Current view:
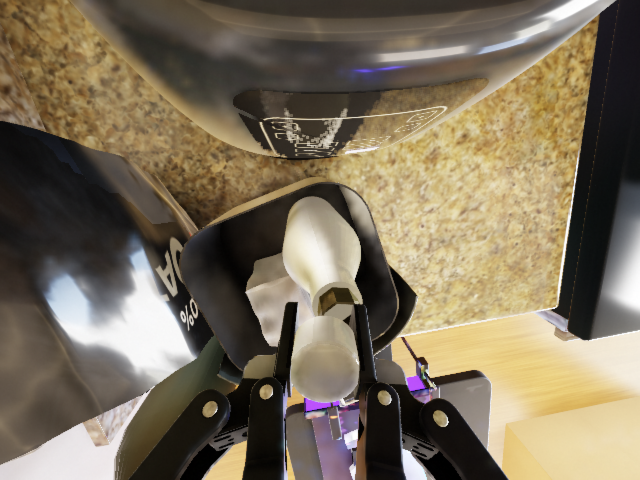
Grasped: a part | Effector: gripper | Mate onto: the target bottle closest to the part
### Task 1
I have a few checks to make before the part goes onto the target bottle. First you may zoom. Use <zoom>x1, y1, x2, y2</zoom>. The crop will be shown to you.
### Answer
<zoom>270, 280, 400, 410</zoom>
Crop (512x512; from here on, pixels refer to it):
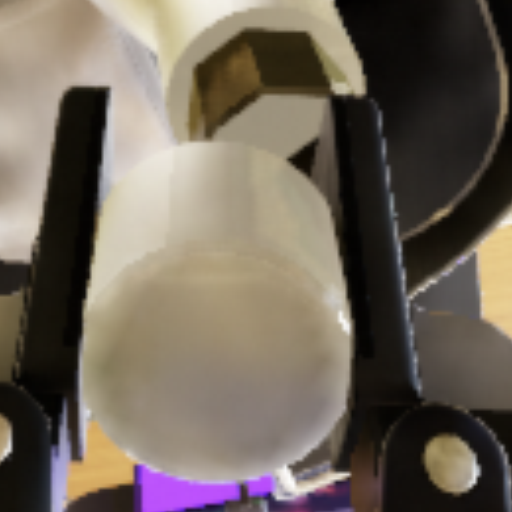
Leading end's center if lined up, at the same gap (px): [304, 226]
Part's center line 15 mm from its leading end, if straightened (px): [229, 346]

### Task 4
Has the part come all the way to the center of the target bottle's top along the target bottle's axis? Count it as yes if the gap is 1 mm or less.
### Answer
No
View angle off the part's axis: 33.9 degrees

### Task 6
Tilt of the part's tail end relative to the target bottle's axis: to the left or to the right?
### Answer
Left

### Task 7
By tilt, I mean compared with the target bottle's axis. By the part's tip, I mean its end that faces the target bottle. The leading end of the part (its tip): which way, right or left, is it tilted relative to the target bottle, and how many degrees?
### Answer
Right, 5.2°

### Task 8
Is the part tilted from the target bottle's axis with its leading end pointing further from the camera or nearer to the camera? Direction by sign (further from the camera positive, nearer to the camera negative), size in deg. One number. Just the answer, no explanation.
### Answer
5.7

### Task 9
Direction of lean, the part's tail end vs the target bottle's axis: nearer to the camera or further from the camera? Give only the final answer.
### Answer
Nearer

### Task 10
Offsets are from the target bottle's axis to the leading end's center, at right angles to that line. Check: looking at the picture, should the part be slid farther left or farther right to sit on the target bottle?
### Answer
Farther right

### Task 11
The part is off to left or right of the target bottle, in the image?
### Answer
Left
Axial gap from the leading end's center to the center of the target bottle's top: 13.3 mm
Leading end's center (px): [215, 254]
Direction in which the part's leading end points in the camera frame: [0.02, -0.20, 0.98]

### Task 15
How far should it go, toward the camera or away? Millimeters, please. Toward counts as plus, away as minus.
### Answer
+1.0 mm
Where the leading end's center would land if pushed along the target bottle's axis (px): [204, 189]
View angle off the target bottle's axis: 35.1 degrees
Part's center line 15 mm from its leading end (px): [215, 337]
